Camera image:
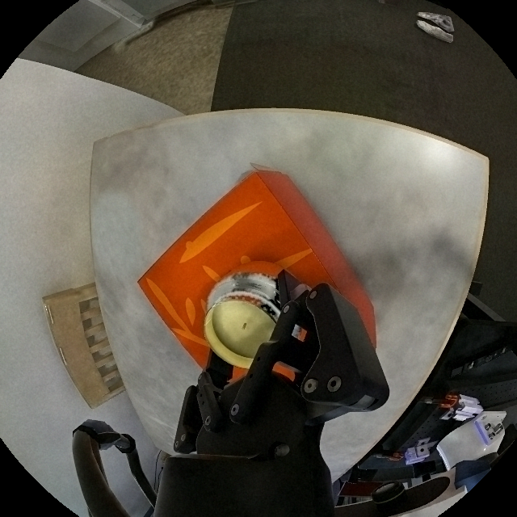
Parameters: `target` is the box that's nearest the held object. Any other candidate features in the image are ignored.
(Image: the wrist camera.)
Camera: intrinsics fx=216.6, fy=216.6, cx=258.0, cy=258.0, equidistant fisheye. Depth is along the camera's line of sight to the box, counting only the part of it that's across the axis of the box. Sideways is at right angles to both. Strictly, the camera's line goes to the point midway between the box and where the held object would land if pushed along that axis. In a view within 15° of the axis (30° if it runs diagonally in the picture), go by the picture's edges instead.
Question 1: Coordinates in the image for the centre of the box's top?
(257, 312)
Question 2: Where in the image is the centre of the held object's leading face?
(263, 302)
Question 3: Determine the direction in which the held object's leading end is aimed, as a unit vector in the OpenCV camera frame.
[0.27, -0.23, 0.93]
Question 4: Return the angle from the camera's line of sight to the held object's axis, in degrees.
29°
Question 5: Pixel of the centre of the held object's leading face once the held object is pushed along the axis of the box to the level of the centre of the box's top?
(264, 300)
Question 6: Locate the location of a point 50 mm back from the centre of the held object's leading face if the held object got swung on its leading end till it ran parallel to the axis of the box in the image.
(246, 330)
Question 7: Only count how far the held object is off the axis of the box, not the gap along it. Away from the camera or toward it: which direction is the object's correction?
Away from the camera.
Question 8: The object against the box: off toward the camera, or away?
toward the camera
